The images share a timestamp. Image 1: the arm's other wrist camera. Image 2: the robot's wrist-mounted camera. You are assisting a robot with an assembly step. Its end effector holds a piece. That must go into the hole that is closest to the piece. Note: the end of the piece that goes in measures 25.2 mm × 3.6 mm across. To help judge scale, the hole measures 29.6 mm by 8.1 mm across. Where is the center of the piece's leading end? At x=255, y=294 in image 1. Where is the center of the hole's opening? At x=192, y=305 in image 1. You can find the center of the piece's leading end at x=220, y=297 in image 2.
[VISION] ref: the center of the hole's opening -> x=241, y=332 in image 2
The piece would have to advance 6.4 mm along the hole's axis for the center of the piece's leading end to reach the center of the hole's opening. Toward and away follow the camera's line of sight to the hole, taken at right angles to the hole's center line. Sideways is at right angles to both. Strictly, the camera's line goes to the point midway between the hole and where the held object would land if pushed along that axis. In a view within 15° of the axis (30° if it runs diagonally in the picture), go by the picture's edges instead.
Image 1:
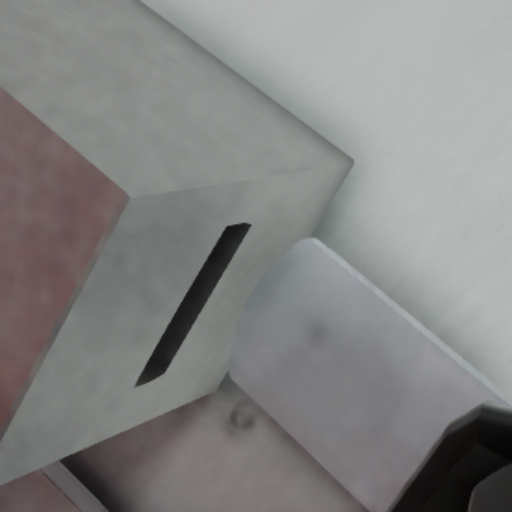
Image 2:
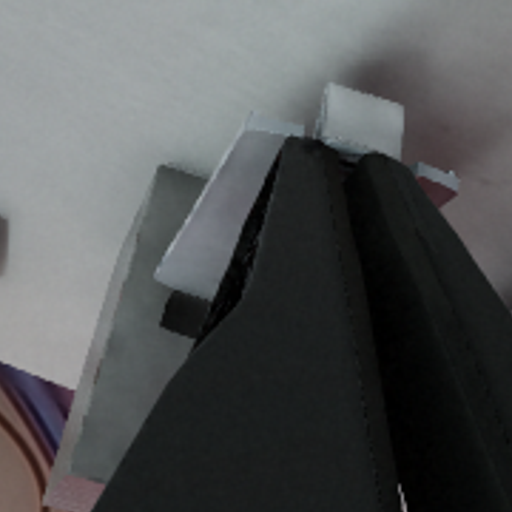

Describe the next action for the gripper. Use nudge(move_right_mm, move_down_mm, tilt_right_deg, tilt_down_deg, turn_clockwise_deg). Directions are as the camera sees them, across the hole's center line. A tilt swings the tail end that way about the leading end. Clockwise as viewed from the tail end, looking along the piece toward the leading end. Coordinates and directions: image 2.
nudge(5.7, 4.2, 2, -4, 3)
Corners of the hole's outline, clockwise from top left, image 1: x=224, y=226, x=254, y=220, x=162, y=376, x=131, y=389
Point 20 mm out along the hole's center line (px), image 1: x=295, y=396
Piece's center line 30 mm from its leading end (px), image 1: x=417, y=436
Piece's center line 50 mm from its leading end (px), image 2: x=320, y=189
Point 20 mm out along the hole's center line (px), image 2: x=277, y=297
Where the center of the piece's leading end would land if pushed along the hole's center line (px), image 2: x=210, y=308
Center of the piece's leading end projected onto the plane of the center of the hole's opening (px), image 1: x=223, y=267
